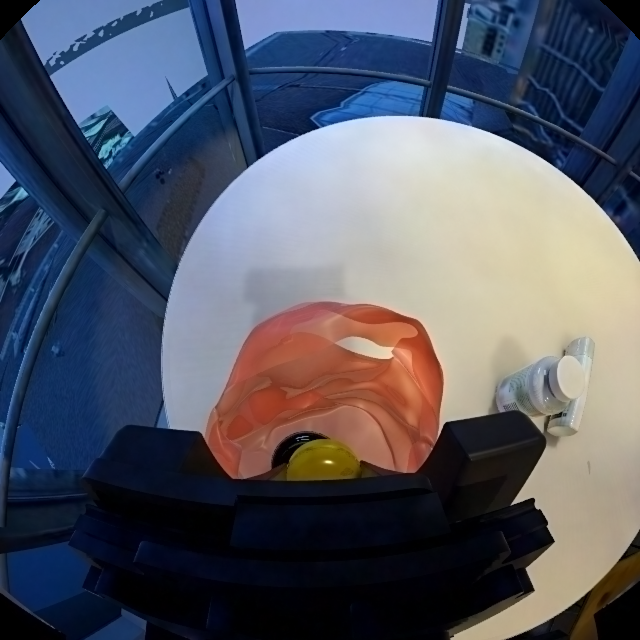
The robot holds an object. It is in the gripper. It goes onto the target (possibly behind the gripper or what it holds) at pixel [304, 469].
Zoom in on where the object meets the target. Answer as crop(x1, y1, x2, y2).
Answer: crop(240, 400, 380, 540)
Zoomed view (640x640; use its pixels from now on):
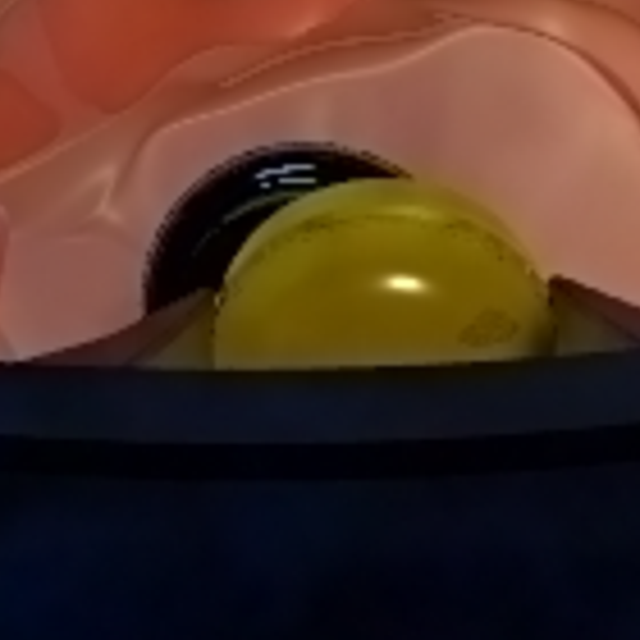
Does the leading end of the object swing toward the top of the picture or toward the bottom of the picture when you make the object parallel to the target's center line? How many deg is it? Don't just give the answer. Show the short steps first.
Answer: Leading end at [383, 328]
10 mm back along its center line: [385, 365]
If it were straight, that would be at [383, 337]
The difference has a component of 28.9 px toward the bottom of the picture
At about 8.45 px/mm, that's 28.9 / 8.45 = 3.4 mm
Its tail end leans asin(3.4 / 10) = 20° that way, so its leading end points toward the top of the picture
Final answer: 20° down
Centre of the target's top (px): [295, 319]
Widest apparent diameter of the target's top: 245 px
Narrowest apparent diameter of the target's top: 231 px
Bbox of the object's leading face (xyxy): [217, 178, 549, 464]
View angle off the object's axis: 26°
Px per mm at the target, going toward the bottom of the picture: 7.4
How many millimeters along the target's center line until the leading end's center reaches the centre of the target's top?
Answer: Can't tell exactly from nearly end-on: probably 4 to 23 mm. A side view would settle it.
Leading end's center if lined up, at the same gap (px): [287, 329]
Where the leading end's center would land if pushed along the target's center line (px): [384, 319]
